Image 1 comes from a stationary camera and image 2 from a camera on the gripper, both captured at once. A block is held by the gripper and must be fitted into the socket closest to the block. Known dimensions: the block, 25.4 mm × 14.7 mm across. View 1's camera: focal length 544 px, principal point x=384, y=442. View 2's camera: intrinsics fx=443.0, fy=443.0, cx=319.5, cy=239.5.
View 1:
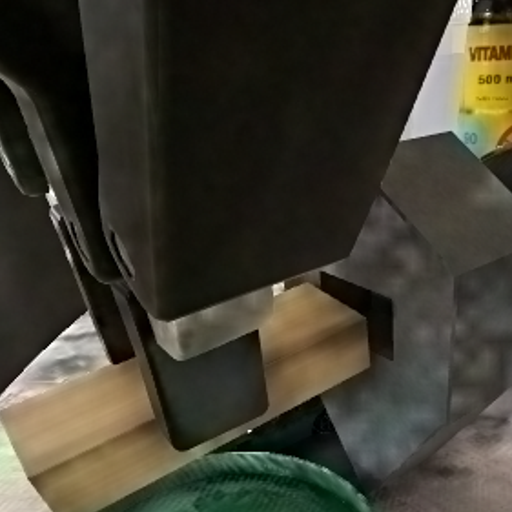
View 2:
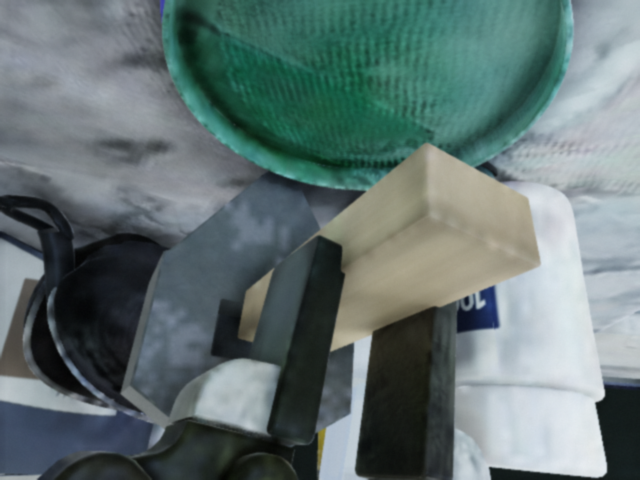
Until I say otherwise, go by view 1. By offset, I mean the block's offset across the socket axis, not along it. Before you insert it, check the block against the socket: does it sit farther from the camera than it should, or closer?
Farther
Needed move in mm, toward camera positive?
6 mm
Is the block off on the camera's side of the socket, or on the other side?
the other side
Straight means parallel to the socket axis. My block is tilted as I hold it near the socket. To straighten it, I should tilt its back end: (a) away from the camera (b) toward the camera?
b
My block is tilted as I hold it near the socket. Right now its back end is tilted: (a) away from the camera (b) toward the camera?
a
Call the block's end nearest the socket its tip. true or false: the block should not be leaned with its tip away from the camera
false
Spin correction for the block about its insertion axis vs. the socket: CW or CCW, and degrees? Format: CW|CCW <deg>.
CCW 3
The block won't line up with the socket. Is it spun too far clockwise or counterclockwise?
It's spun 3° too far clockwise.
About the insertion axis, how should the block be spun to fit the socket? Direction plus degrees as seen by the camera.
CCW 3°
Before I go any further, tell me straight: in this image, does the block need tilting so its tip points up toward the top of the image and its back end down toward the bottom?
No
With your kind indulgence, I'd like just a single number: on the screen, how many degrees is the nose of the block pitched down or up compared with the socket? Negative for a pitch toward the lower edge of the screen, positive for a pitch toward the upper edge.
+2°
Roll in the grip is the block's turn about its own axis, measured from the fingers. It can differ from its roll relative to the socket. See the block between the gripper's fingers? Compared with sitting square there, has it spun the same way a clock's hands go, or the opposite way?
It has spun the opposite way to a clock's hands, by 5°.
